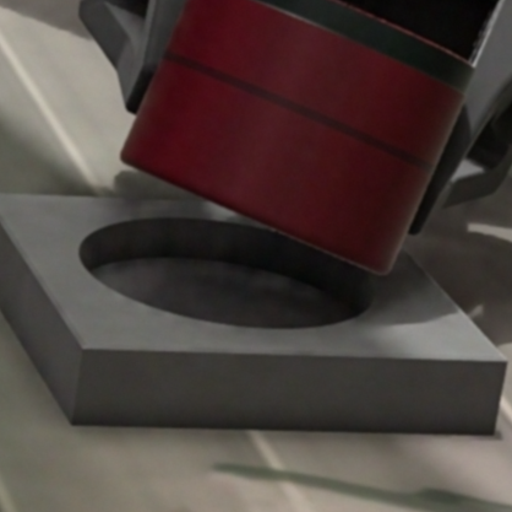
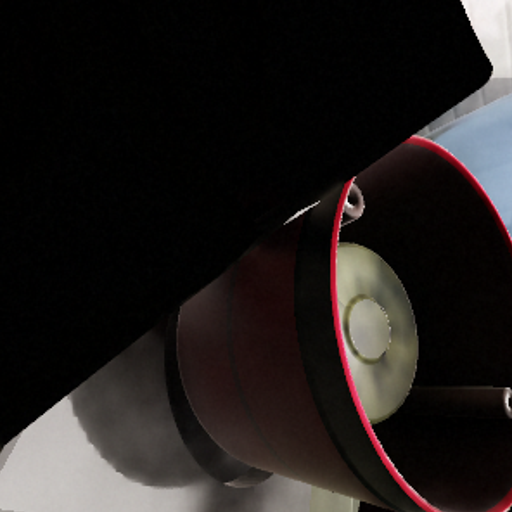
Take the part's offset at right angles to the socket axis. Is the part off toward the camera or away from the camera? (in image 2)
toward the camera
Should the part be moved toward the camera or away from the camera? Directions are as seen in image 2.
away from the camera
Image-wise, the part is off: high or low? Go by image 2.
High
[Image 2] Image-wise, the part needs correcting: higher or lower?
Lower
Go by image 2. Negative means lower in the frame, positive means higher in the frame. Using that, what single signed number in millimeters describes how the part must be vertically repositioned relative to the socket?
-3.8 mm
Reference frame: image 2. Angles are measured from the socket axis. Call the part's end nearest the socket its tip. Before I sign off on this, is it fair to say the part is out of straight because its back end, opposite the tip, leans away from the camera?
No
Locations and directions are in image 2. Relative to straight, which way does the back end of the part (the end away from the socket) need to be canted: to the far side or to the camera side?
Far side
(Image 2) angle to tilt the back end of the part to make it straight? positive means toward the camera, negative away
-23°
